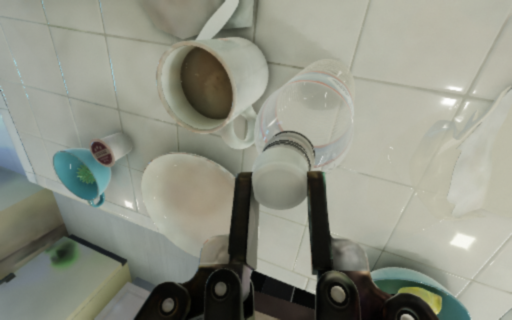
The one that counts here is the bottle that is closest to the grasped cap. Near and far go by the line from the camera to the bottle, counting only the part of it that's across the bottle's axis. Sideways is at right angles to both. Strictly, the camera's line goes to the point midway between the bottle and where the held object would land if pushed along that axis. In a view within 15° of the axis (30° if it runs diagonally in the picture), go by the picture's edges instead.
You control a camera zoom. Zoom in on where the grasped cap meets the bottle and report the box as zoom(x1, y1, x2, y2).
zoom(230, 100, 330, 200)
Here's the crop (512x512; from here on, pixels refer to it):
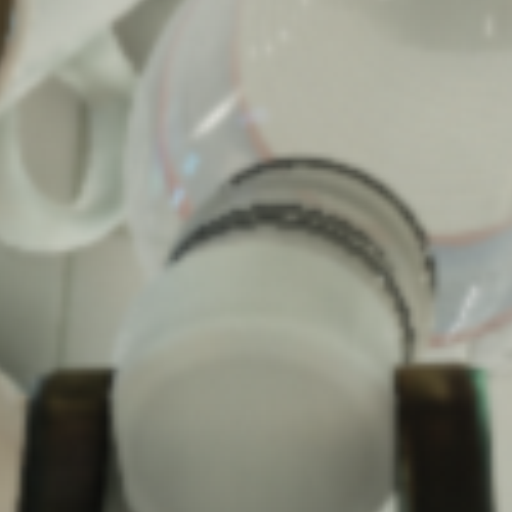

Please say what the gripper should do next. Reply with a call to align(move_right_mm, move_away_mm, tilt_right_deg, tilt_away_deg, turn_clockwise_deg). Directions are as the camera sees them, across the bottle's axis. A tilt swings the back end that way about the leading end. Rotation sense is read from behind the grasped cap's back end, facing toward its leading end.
align(0.4, 1.5, -14, 1, 0)
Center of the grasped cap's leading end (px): x=255, y=366
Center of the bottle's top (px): x=267, y=352
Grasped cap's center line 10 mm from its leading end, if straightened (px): x=224, y=424
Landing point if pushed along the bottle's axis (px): x=270, y=339
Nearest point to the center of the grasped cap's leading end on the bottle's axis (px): x=253, y=380
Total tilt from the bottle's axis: 14 deg
